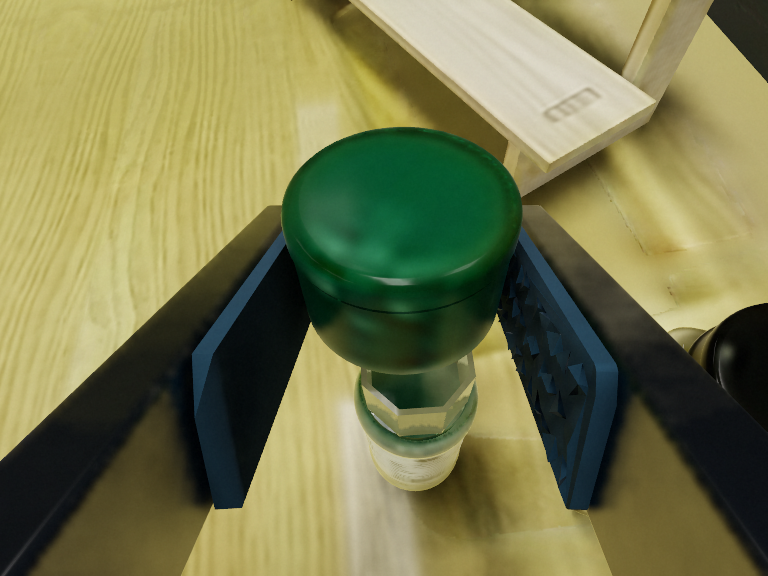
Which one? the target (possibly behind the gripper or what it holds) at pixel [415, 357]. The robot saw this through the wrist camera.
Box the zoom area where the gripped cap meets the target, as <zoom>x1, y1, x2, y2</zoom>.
<zoom>310, 130, 650, 470</zoom>
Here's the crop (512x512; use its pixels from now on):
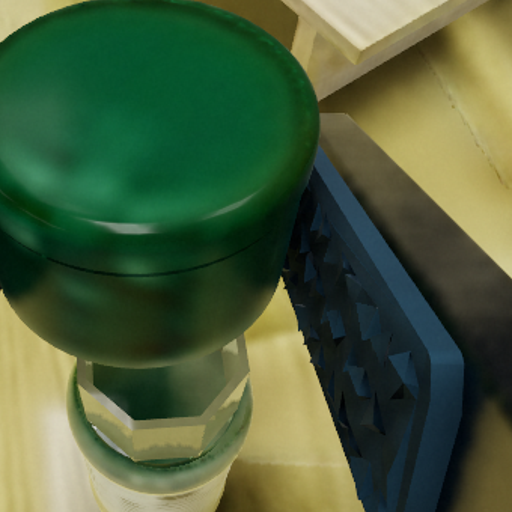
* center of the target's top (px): [159, 343]
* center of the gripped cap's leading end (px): [138, 242]
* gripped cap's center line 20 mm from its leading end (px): [136, 119]
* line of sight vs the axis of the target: 22°
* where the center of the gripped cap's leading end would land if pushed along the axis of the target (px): [140, 344]
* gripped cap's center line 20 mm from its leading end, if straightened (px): [135, 140]
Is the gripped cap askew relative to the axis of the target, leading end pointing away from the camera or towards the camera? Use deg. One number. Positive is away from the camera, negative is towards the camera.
-8
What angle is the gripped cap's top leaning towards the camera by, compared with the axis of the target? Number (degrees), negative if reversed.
-8
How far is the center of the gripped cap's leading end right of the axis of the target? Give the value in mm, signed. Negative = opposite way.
-3
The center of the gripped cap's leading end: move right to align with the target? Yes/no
yes
